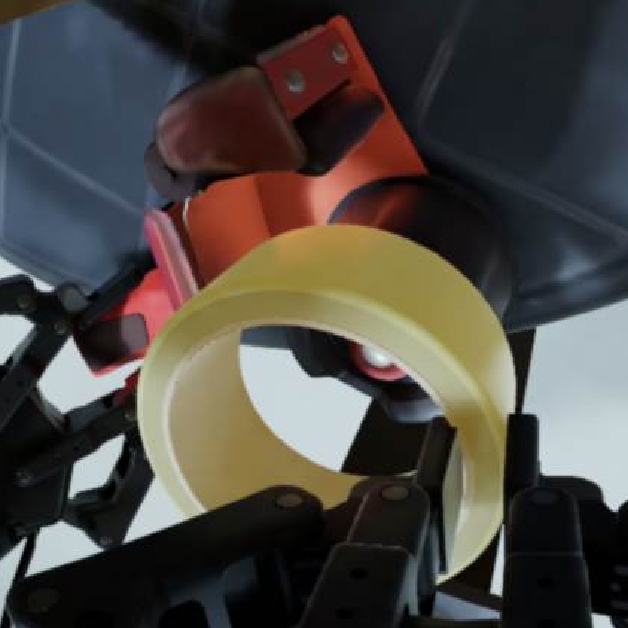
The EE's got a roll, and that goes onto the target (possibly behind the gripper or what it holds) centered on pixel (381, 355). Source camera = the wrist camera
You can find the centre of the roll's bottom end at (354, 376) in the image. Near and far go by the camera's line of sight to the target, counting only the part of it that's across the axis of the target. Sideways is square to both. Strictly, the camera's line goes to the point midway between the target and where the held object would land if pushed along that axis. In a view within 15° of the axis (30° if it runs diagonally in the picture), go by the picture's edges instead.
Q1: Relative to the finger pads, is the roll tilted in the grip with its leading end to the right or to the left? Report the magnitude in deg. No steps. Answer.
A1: 0 degrees

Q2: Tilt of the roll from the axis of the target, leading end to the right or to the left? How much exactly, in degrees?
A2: 0 degrees

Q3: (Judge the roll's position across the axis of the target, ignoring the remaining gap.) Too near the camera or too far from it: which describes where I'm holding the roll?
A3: Too near the camera.

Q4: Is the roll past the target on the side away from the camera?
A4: No

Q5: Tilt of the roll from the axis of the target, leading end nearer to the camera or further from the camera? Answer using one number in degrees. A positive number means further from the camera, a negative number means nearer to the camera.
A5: 13

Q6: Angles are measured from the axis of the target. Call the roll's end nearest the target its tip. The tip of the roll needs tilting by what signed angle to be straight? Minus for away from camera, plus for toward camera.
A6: +13°
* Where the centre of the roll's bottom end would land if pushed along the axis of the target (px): (371, 343)
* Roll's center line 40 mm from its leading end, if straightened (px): (308, 469)
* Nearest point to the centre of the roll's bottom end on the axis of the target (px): (365, 388)
